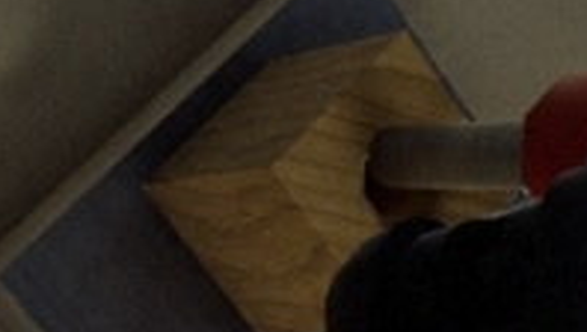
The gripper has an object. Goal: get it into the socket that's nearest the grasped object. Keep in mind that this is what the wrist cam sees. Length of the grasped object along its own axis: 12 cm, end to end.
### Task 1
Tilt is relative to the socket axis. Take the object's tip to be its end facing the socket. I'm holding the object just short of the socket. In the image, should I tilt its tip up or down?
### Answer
Down
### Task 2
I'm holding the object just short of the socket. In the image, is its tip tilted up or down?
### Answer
Up
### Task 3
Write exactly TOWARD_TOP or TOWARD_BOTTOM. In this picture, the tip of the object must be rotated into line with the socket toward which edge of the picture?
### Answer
TOWARD_BOTTOM
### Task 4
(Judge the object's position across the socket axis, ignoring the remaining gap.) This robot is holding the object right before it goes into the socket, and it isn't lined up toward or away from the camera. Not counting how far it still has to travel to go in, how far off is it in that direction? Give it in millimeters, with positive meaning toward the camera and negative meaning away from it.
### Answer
+2 mm
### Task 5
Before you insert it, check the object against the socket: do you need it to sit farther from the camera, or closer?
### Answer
Farther
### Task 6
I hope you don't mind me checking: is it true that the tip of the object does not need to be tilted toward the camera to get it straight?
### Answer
No
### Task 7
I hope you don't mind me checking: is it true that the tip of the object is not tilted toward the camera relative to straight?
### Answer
Yes
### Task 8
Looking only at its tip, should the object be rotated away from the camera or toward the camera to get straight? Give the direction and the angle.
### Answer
Toward the camera, 4°
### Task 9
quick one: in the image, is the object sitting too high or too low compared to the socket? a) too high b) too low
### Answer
a
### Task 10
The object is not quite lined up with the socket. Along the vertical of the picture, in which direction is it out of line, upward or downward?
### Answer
Upward
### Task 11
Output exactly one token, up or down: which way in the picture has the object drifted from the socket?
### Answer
up
